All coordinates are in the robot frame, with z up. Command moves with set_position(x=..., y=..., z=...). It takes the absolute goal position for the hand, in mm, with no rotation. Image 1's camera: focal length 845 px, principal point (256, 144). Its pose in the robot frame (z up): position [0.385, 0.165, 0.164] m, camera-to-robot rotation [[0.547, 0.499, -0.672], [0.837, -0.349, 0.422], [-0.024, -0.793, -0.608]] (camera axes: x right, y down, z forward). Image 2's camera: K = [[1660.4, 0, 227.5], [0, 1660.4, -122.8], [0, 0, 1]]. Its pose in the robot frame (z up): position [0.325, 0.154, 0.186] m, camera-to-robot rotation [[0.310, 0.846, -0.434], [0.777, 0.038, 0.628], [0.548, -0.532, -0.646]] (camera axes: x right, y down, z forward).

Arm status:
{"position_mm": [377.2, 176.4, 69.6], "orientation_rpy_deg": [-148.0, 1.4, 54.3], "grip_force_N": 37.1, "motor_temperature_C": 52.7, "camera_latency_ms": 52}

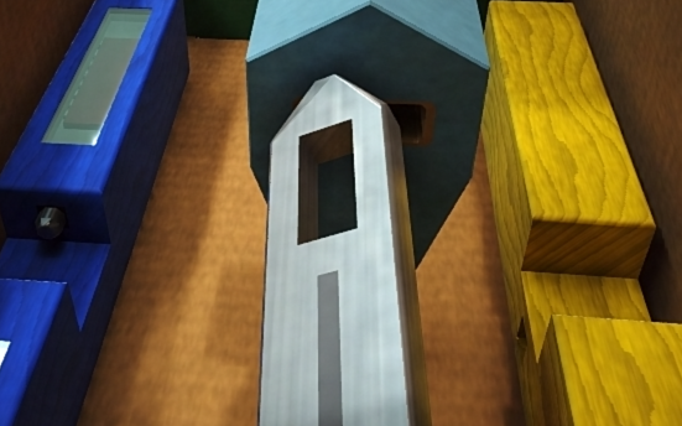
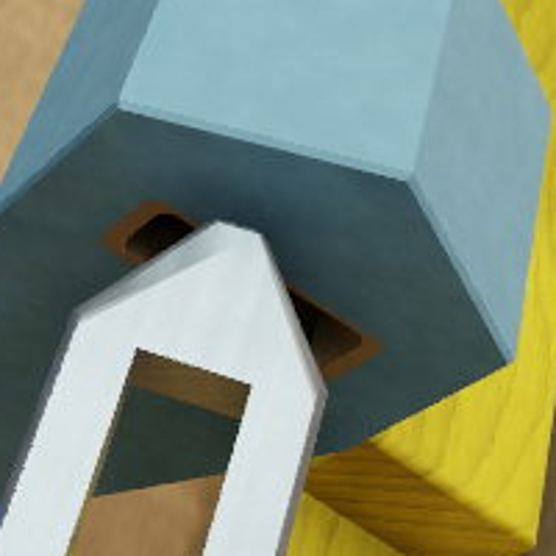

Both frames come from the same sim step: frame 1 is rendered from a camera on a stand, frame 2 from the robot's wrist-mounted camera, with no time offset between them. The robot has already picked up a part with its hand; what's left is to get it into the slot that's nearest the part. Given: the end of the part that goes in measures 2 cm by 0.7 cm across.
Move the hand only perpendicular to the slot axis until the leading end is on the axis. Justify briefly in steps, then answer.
Now at [377.2, 176.4, 69.6]
Move by [3.4, 4.1, -7.6]
x: 377.2 + 3.4 = 380.6
y: 176.4 + 4.1 = 180.5
z: 69.6 - 7.6 = 62.0
Answer: set_position(x=380.6, y=180.5, z=62.0)
